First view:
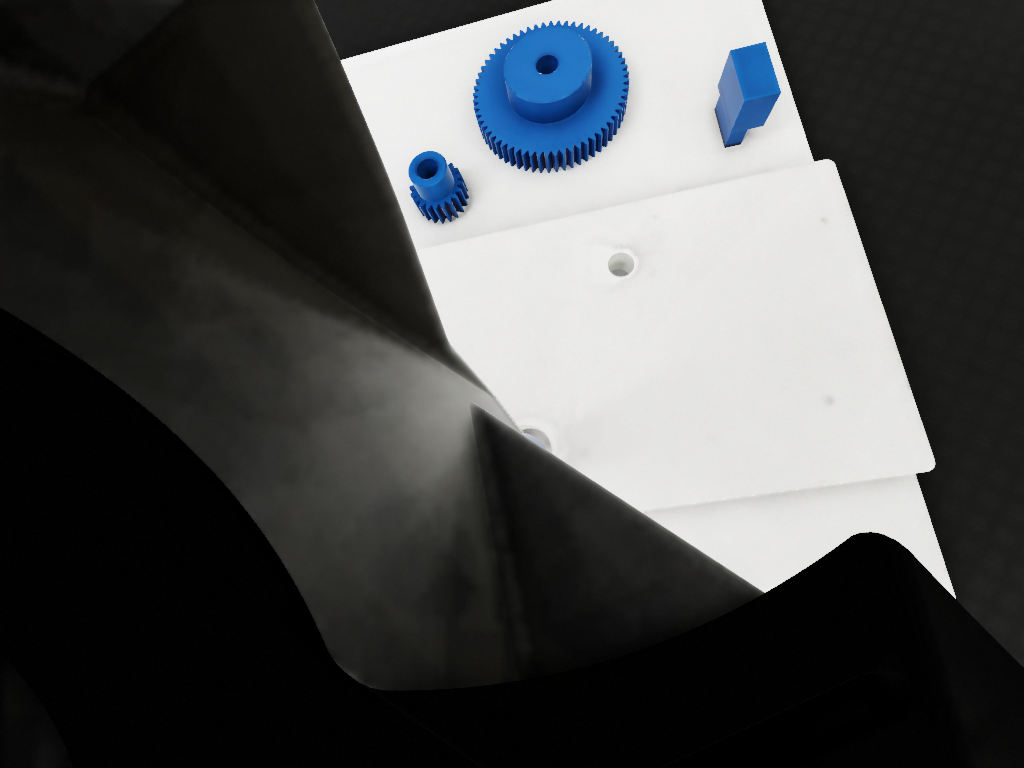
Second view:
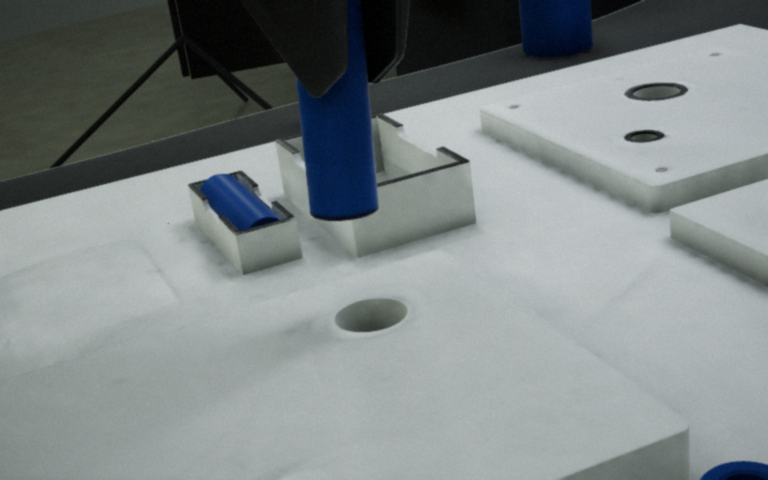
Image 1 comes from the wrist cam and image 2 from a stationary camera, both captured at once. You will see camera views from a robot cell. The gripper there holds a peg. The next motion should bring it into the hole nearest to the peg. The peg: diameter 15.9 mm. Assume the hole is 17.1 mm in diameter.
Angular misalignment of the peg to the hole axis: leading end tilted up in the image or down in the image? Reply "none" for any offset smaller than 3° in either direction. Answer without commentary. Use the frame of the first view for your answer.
Up

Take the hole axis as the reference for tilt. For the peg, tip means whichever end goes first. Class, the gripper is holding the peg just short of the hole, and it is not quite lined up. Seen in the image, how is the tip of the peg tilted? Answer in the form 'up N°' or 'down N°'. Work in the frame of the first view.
up 6°

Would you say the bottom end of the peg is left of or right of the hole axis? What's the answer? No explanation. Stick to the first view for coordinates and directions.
Right

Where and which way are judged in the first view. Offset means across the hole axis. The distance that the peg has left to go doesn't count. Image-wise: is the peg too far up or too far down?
Too far down

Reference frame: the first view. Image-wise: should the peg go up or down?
Up

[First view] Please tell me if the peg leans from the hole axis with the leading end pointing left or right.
Right

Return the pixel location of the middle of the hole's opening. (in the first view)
(525, 450)

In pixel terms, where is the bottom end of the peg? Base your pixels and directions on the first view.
(521, 461)

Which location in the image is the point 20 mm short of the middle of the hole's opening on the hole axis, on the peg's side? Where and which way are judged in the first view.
(517, 448)

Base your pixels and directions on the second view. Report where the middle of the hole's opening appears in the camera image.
(371, 314)

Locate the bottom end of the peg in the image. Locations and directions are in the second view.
(344, 212)

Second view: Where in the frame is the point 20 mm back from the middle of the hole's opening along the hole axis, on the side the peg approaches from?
(359, 236)

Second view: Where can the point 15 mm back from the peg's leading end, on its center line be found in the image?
(338, 148)

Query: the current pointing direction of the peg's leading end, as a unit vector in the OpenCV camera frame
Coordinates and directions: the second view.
[0.08, 0.96, 0.28]

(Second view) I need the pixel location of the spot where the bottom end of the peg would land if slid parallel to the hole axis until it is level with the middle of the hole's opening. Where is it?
(359, 309)

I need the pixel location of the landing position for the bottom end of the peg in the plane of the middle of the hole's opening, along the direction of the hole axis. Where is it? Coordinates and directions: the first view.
(531, 462)

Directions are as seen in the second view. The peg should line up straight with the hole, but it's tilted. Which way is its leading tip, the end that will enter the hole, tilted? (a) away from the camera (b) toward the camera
b

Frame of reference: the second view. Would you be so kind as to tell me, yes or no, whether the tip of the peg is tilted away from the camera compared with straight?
No

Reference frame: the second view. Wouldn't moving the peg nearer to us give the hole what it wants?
Yes
